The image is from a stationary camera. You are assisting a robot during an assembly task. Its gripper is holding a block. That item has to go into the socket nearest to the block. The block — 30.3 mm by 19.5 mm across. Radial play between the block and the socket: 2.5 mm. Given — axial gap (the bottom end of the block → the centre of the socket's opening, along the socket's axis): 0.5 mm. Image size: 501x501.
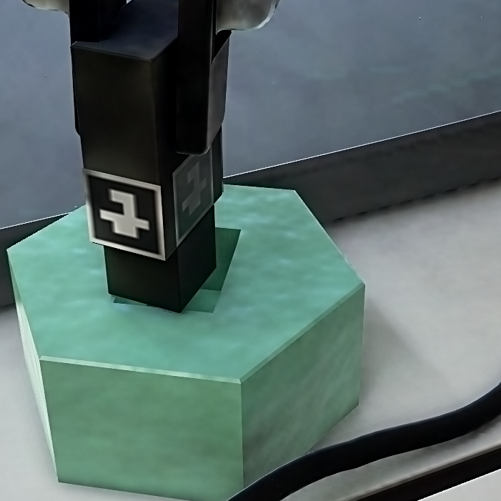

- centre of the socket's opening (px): (180, 264)
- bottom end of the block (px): (163, 280)
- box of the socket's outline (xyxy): [112, 221, 241, 313]
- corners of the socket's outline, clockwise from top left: (150, 221), (241, 229), (213, 313), (112, 302)
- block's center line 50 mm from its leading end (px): (150, 96)
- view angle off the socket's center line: 54.3°
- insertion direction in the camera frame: [0.03, 0.83, 0.55]
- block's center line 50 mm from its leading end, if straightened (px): (149, 96)
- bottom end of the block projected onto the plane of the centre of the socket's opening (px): (163, 282)

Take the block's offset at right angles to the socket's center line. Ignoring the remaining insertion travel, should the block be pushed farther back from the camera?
Yes.

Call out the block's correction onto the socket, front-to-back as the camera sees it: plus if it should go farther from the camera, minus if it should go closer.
+7 mm

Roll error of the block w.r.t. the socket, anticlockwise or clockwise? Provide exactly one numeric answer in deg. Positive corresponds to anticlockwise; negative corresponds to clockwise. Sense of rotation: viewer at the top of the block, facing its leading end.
-13.5

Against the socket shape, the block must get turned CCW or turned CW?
CCW

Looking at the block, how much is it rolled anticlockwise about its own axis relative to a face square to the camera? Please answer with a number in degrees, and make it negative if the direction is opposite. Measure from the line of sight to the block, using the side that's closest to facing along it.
-30.0

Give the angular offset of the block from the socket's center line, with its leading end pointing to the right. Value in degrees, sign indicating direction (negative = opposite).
-0.2

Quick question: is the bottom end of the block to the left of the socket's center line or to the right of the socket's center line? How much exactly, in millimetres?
left, 4 mm

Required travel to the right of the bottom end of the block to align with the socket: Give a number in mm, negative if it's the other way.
+4

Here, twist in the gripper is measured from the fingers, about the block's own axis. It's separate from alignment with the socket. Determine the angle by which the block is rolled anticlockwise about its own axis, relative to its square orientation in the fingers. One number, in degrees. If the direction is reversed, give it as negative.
-13.6
